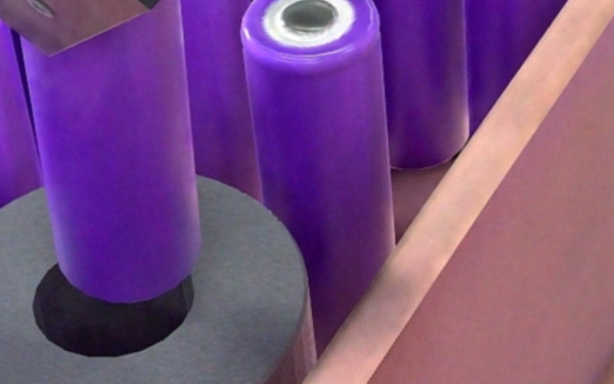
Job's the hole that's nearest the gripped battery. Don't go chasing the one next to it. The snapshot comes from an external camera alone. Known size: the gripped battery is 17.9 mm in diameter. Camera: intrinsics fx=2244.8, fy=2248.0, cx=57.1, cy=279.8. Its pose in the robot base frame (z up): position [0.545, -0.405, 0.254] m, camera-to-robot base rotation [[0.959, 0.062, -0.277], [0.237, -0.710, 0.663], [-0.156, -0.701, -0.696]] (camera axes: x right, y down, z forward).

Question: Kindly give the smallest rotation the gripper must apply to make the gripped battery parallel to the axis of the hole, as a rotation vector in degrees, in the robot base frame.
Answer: [-5, -4, 0]
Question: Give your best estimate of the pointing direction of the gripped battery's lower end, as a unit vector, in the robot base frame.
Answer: [-0.07, 0.08, -0.99]
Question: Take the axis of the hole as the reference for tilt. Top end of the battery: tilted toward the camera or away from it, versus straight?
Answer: Toward
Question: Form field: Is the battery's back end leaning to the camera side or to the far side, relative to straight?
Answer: The back end leans 6° to the camera side.
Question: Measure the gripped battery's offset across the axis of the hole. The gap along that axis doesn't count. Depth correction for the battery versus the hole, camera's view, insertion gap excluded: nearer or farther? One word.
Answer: nearer
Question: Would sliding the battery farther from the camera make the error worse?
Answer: Yes
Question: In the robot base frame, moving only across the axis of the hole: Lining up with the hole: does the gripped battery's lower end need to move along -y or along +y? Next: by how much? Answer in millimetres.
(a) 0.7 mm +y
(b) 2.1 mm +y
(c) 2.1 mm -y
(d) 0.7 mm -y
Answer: c
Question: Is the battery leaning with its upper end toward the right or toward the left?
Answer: Its upper end is leaning toward the right.
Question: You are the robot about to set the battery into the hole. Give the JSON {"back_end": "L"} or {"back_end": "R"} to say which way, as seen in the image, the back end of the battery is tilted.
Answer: {"back_end": "R"}
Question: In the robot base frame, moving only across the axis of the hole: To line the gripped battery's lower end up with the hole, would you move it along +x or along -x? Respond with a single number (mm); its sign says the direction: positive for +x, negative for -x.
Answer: -2.5
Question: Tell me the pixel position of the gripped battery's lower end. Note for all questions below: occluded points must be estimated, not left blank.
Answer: (129,251)
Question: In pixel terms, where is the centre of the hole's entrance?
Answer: (113,297)
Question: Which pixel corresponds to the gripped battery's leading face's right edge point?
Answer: (200,239)
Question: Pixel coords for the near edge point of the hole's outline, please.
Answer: (124,355)
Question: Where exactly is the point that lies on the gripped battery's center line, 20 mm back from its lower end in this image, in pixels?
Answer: (115,141)
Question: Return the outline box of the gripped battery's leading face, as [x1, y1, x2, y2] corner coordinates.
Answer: [57, 197, 201, 307]
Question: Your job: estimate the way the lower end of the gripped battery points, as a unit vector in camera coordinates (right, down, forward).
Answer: [0.11, 0.63, 0.77]
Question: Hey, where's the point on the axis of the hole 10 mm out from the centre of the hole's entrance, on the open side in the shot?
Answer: (102,240)
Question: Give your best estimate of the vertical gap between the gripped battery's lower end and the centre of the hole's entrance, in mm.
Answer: 6.3
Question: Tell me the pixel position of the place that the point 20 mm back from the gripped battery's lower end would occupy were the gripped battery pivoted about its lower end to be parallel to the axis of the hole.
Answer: (106,130)
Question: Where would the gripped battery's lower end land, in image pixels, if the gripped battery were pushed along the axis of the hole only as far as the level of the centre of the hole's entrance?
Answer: (135,286)
